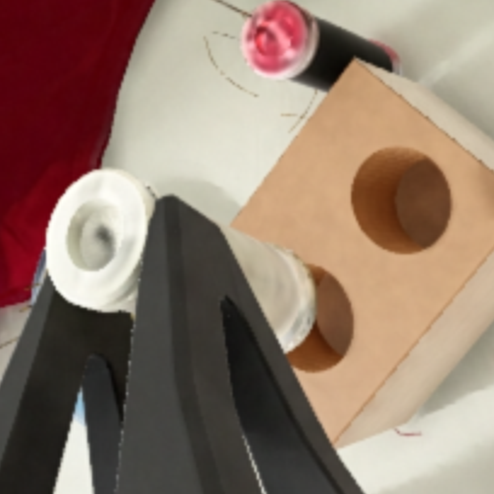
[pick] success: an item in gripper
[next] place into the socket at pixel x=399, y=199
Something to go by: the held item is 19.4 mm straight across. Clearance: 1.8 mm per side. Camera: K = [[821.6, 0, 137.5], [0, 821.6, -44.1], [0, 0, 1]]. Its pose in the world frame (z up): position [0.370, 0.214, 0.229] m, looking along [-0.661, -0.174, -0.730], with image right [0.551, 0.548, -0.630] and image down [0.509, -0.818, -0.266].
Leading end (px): (272, 299)
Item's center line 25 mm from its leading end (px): (206, 275)
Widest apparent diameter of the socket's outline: 110 px
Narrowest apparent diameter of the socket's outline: 99 px
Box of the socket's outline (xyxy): [351, 146, 451, 254]
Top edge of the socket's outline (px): (395, 146)
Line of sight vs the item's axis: 28 degrees
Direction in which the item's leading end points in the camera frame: [0.56, 0.46, 0.69]
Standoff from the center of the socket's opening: 34.4 mm
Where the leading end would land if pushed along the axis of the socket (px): (350, 293)
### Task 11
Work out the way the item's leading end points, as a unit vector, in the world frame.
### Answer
[0.09, -0.19, -0.98]
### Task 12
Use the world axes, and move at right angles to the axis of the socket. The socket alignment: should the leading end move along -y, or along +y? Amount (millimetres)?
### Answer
23.4 mm +y
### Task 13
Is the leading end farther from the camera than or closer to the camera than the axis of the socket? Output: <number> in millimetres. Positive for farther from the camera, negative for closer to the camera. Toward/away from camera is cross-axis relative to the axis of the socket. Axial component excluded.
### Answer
12.9
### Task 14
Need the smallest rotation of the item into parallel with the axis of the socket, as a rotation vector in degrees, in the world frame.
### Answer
[11, 5, 0]
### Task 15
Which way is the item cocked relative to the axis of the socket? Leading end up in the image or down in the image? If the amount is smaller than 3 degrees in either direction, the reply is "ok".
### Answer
Down
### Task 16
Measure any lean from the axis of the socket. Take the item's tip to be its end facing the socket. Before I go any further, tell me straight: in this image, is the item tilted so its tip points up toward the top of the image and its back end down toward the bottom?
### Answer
No
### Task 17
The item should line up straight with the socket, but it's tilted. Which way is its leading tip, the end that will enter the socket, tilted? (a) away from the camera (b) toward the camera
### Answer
a
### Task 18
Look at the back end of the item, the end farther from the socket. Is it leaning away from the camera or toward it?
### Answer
Toward it
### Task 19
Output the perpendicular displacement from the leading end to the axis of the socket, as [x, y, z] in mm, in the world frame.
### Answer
[-4.4, 23.4, 0.0]
